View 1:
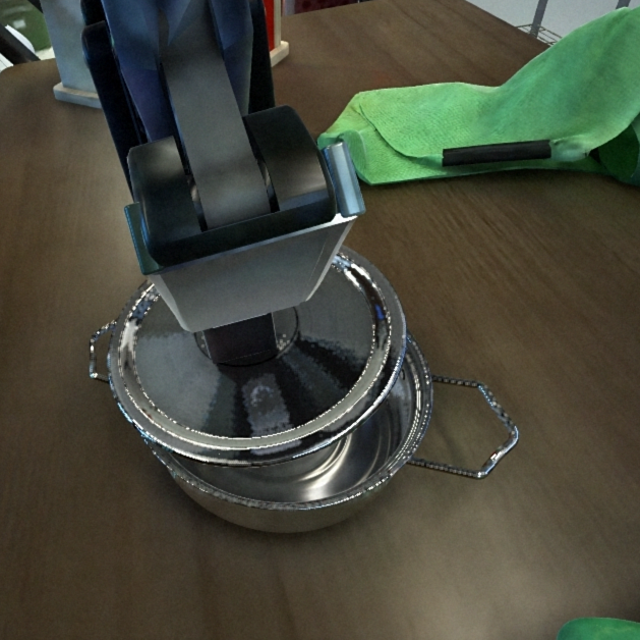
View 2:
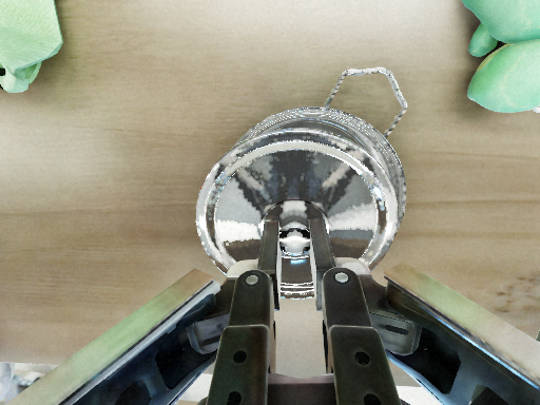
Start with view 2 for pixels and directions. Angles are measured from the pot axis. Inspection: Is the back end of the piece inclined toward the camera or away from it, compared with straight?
The back end is inclined 8° away from the camera.
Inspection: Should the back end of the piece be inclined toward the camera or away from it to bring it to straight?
The back end should be inclined 8° toward the camera.
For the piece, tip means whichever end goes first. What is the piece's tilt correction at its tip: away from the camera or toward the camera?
The tip needs 8° away from the camera.
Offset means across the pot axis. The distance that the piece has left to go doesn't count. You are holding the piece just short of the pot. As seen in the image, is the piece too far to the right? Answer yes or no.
No
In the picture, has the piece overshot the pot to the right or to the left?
It has overshot to the left.
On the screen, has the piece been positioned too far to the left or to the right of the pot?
It has been positioned too far to the left.
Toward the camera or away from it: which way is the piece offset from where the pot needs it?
Away
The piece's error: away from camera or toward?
Away from the camera.
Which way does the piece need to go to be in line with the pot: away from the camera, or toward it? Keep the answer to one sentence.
It needs to go toward the camera.
